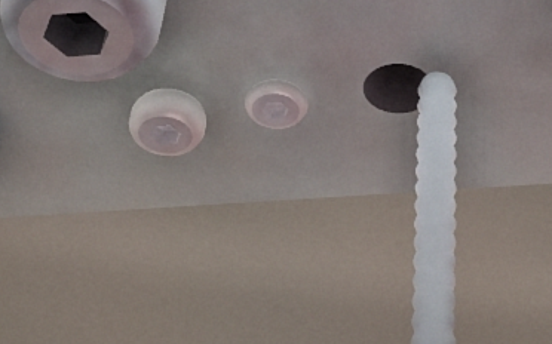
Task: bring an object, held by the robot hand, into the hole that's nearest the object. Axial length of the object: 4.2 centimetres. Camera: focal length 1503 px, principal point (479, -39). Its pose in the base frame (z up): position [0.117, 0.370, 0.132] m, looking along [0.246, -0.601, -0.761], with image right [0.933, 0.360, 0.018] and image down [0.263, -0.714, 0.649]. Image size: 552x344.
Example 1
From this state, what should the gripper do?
Move the object 3.4 mm left and 2.4 mm away from the camera. Then slide it straight in.
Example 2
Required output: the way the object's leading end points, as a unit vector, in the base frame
[0.01, -0.02, -1.00]
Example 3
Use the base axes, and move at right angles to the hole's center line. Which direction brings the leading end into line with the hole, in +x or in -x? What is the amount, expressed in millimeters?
2.4 mm -x
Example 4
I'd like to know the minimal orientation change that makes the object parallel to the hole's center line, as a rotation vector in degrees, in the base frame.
[1, 1, 0]
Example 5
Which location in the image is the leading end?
(437, 83)
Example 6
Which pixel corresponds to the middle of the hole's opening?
(398, 88)
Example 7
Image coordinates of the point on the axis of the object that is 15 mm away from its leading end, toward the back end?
(435, 217)
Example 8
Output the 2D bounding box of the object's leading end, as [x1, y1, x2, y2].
[418, 69, 456, 97]
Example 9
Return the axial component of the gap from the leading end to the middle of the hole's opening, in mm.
1.6
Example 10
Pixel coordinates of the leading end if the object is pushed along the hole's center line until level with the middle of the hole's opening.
(437, 70)
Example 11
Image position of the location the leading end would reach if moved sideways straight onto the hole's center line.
(397, 102)
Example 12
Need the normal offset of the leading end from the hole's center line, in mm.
4.1
